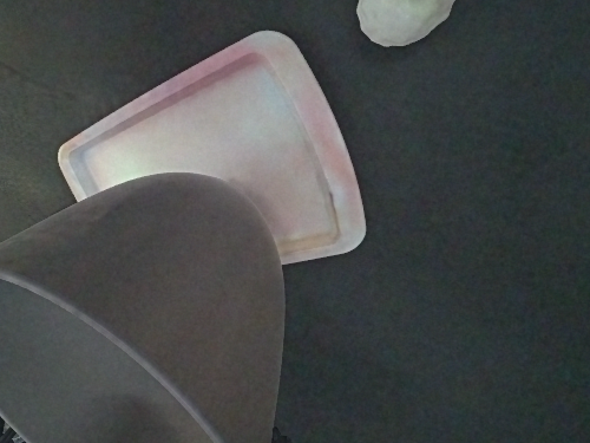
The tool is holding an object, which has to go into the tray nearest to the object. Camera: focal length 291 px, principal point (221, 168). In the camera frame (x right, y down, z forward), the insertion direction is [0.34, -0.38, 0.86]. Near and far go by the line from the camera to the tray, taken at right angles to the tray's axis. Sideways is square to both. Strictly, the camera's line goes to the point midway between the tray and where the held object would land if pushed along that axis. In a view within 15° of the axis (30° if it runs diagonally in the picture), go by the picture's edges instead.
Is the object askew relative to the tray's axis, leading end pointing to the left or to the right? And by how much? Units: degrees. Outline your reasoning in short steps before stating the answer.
Leading end at (209, 229)
50 mm back along its center line: (169, 285)
If it were straight, that would be at (171, 285)
The difference has a component of 1.9 px to the left
At about 2.03 px/mm, that's 1.9 / 2.03 = 0.9 mm
Its rear end leans asin(0.9 / 50) = 1° that way, so its leading end points to the right
=> 1° right
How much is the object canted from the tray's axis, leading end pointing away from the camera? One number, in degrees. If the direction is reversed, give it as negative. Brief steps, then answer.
Leading end at (209, 229)
50 mm back along its center line: (169, 285)
If it were straight, that would be at (171, 285)
The difference has a component of 1.4 px further from the camera
At about 1.3 px/mm, that's 1.4 / 1.3 = 1.1 mm
Its rear end leans asin(1.1 / 50) = 1° that way, so its leading end points nearer to the camera
=> -1
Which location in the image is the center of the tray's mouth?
(186, 193)
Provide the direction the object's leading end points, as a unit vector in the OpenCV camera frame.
[0.37, -0.38, 0.85]
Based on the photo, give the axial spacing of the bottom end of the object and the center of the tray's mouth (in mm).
26.8
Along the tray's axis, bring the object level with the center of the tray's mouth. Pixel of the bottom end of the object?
(223, 208)
